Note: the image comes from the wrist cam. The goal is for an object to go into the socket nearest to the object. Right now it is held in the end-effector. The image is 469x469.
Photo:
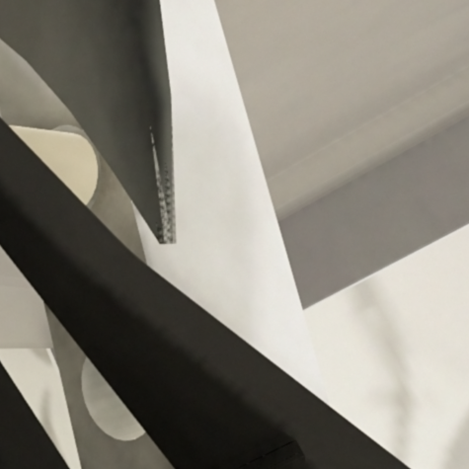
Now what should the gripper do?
Tilt the object's back end 3 degrees down in the image and 3 degrees toward the camera, pivoting on its leading end. Shift the object 4.0 mm away from the camera. Then guide it straight in.
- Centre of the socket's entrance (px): (66, 173)
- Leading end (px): (70, 172)
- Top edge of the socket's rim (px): (64, 125)
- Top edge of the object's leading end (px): (70, 133)
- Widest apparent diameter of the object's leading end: 80 px
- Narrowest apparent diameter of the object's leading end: 53 px
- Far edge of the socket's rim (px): (33, 173)
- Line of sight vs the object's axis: 48 degrees
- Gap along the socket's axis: 3.0 mm
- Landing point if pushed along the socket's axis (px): (84, 172)
